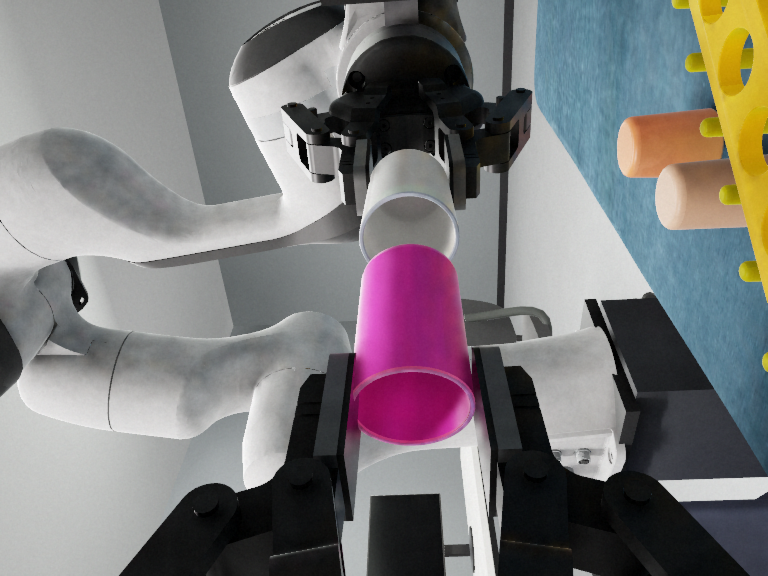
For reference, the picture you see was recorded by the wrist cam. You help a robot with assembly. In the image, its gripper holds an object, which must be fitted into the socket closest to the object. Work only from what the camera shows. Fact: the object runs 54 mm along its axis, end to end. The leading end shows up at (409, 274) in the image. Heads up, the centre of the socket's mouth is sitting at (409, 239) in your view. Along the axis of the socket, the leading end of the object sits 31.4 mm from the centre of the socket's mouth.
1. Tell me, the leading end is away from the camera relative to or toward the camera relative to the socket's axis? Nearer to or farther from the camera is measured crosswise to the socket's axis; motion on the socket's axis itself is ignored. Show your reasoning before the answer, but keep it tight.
Leading end at (409, 274), socket at (409, 239)
Gap along the axis ≈ 31.4 mm
Pushed straight in, it lands at (407, 229)
Its miss has a component of 9.3 px toward the camera
Scale that way ≈ 2.52 px/mm
Offset = 9.3 / 2.52 = 3.7 mm
=> Toward

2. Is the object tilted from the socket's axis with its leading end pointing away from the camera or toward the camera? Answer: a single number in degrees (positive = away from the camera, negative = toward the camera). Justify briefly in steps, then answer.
If it were straight, the object would be seen about 30° from end-on
It's seen about 42° from end-on
Its back end leans 42 - 30 = 12° away from the camera, so its leading end points toward the camera
=> -12
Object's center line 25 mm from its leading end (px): (411, 333)
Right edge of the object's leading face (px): (453, 272)
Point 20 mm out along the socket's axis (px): (410, 266)
